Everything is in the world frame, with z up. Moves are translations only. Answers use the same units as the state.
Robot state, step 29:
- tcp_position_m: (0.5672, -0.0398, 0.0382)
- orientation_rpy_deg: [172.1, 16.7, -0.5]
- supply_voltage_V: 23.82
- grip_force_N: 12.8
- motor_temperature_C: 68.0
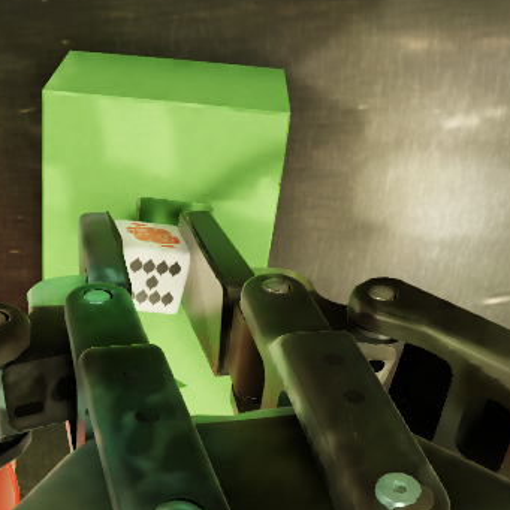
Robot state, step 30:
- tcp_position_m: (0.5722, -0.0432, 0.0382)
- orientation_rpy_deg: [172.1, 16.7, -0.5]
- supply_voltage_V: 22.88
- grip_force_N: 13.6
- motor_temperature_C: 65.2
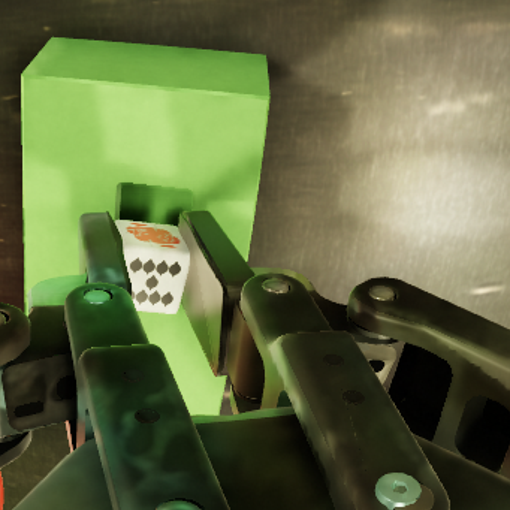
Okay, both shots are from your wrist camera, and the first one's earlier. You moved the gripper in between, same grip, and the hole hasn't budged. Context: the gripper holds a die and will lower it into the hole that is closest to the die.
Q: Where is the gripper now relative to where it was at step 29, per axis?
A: (0.0050, -0.0034, 0.0000)
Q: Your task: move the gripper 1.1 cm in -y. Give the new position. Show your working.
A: Now at (0.5722, -0.0432, 0.0382)
Move by (0.0000, -0.0110, 0.0000)
x: 0.5722 + 0.0000 = 0.5722
y: -0.0432 - 0.0110 = -0.0542
z: 0.0382 + 0.0000 = 0.0382
=> (0.5722, -0.0542, 0.0382)
